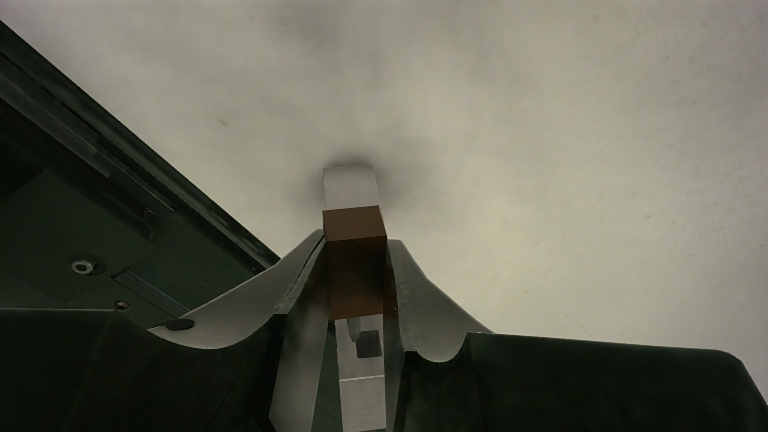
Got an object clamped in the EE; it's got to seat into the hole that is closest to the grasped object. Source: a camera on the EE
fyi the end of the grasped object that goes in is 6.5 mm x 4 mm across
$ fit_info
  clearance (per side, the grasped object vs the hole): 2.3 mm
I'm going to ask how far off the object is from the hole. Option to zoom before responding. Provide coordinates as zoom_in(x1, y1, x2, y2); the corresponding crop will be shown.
zoom_in(310, 270, 410, 370)
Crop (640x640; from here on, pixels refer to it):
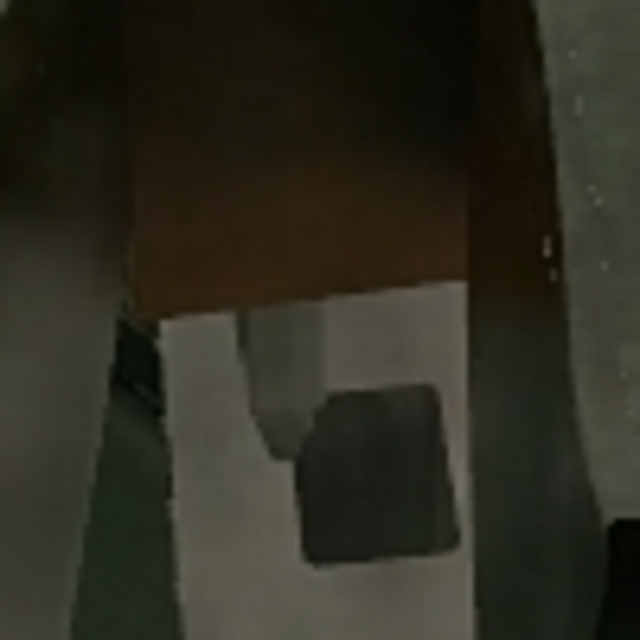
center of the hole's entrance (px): (372, 473)
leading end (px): (279, 436)
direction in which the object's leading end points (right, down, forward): [-0.03, 0.75, 0.66]
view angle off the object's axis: 35.2°
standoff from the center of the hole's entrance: 3.3 mm
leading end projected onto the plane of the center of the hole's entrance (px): (280, 472)
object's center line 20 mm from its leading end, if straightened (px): (270, 202)
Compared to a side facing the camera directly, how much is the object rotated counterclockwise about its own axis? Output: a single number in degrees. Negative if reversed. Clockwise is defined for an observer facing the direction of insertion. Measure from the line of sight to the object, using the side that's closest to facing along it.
7.5
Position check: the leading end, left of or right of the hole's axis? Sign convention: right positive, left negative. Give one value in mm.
-5.0
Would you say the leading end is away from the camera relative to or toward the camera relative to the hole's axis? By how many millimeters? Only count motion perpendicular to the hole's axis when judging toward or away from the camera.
away, 0.3 mm
